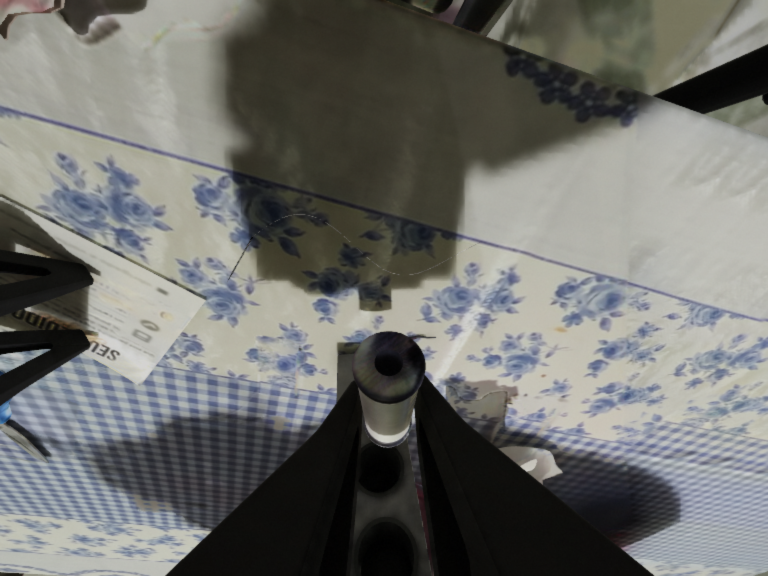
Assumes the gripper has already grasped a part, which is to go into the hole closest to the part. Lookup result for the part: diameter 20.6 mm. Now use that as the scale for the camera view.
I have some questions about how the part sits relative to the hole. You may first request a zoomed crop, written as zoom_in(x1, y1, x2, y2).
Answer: zoom_in(220, 210, 540, 530)
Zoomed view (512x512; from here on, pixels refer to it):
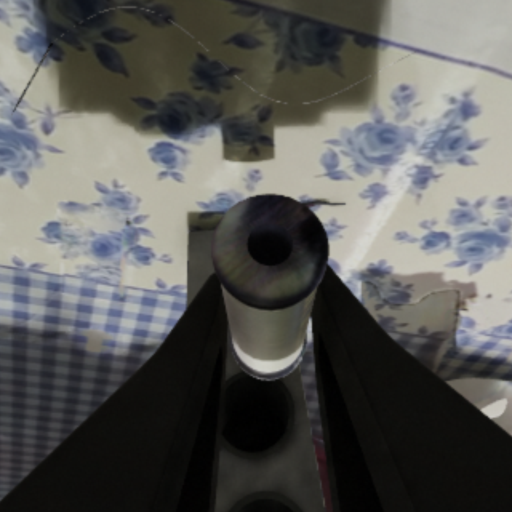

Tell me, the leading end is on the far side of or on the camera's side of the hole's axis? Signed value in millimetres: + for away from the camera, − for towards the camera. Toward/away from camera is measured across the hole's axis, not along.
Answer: 4.3

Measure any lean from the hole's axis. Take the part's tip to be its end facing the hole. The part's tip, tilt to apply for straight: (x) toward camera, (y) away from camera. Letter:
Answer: x

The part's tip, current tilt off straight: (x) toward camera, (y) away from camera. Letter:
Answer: y
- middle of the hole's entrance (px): (253, 411)
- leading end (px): (268, 338)
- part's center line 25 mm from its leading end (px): (268, 307)
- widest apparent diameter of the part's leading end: 81 px
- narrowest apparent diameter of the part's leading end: 76 px
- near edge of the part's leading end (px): (269, 380)
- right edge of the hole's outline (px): (289, 410)
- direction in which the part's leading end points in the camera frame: [0.00, 0.63, 0.78]

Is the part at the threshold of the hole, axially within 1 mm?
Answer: no
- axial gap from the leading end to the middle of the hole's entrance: 30.8 mm
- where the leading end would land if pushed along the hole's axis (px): (268, 395)
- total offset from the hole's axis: 6.5 mm
